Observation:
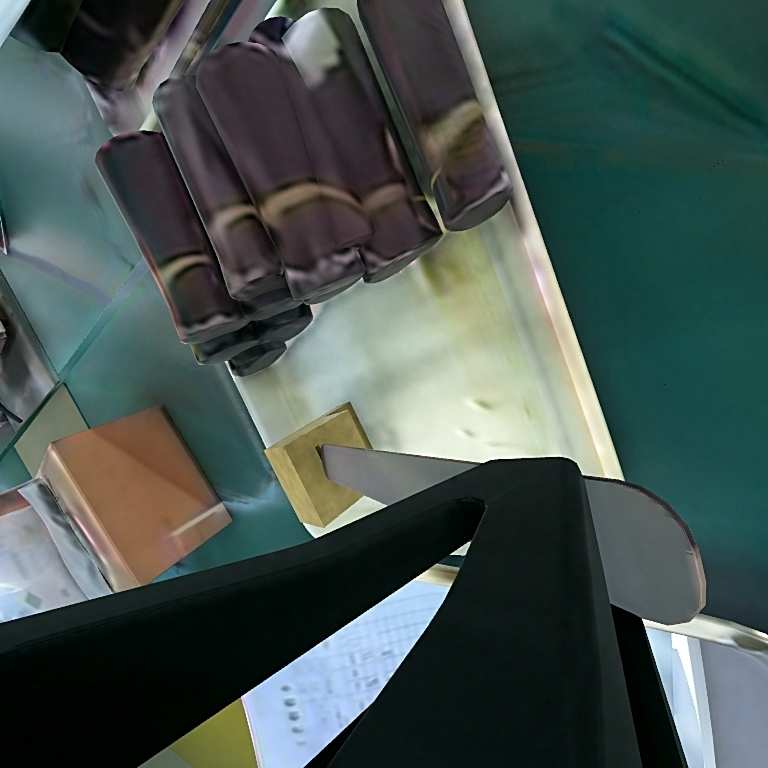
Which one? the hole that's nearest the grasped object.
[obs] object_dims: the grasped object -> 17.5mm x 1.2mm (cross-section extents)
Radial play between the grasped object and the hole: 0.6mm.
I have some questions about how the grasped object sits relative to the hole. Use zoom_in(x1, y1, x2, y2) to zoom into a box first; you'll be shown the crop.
zoom_in(260, 390, 430, 560)
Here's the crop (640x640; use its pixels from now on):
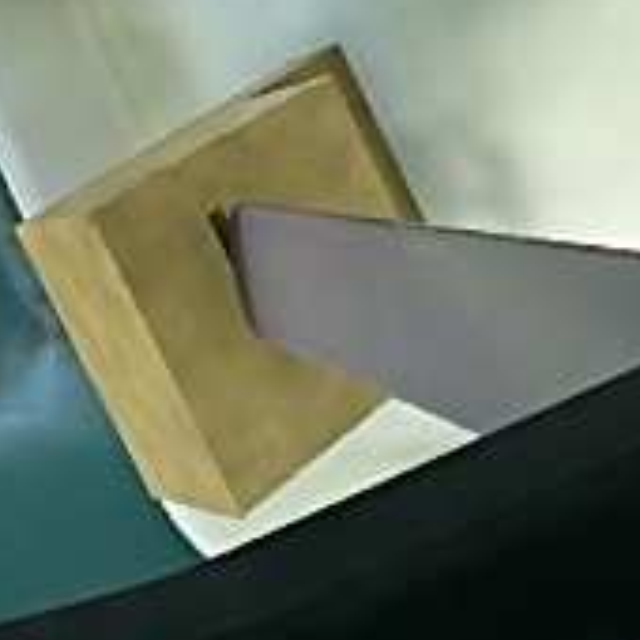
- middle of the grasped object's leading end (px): x=236, y=265
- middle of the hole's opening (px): x=243, y=269
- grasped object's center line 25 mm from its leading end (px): x=296, y=282
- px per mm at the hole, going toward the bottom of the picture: 7.3
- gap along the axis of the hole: 8.3 mm
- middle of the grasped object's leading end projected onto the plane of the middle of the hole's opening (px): x=209, y=268
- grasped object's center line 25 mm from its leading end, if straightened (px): x=331, y=257
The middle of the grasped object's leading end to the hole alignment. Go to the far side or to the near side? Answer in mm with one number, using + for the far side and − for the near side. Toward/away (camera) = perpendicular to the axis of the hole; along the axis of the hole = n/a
5.1
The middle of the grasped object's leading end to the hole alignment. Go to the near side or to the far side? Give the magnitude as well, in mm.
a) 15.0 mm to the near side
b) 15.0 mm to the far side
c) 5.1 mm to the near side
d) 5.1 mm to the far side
d
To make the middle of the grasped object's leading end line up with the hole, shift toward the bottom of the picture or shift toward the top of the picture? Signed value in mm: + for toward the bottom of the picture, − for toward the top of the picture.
0.6
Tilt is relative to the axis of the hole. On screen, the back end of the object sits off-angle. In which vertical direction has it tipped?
Down
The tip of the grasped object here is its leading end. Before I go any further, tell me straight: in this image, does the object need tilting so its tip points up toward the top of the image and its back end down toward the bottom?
No
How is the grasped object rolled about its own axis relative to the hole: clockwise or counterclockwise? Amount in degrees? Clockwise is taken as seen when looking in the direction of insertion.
17 degrees clockwise
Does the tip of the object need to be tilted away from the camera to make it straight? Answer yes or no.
no
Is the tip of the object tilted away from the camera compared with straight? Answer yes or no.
yes
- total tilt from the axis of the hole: 12 degrees
